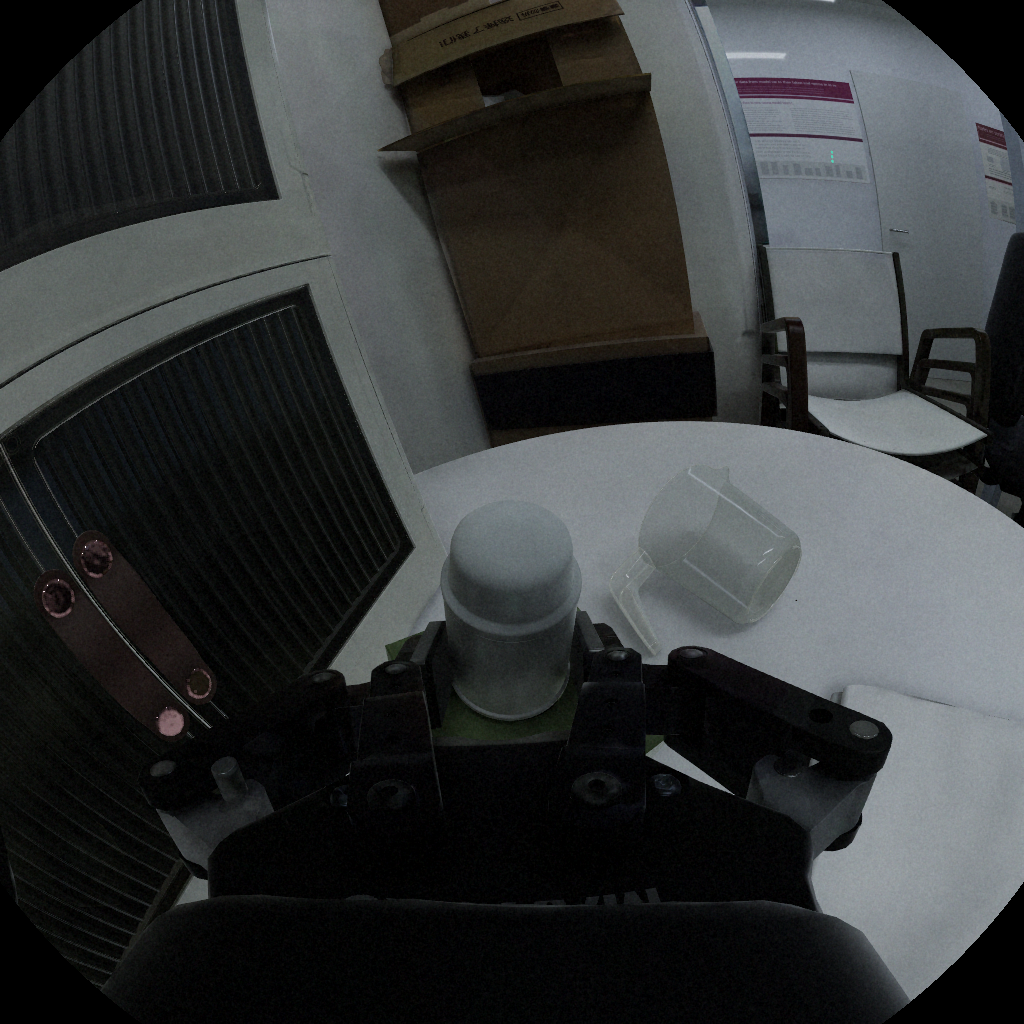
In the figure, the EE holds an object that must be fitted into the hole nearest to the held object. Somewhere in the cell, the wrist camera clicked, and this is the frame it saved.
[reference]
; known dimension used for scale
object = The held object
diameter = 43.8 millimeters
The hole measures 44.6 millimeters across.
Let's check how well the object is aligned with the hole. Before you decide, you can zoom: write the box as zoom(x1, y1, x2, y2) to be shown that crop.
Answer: zoom(320, 430, 730, 840)
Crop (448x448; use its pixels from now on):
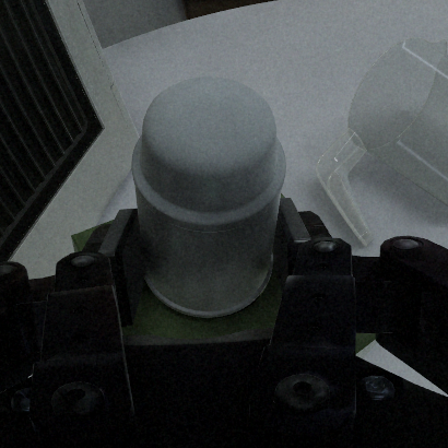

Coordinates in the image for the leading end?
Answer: (206, 258)

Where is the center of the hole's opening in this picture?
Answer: (206, 260)

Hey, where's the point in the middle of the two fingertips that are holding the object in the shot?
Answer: (206, 234)

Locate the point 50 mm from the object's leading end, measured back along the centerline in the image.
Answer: (210, 169)

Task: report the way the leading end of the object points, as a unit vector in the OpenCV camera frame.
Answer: [-0.03, 0.73, 0.69]

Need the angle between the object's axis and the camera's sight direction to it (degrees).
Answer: 26 deg

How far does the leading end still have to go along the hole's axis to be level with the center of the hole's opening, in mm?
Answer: 5 mm

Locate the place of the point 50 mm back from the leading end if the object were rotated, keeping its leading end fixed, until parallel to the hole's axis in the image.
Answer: (223, 155)

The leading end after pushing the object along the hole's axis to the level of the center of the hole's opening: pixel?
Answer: (205, 265)

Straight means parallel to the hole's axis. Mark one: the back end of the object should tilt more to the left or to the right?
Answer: right

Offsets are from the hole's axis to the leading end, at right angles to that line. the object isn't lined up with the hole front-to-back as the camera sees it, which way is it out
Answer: forward, toward the camera

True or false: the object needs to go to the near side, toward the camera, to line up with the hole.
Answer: False

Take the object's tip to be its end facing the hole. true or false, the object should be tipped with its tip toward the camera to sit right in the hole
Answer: true

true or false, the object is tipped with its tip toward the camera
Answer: false
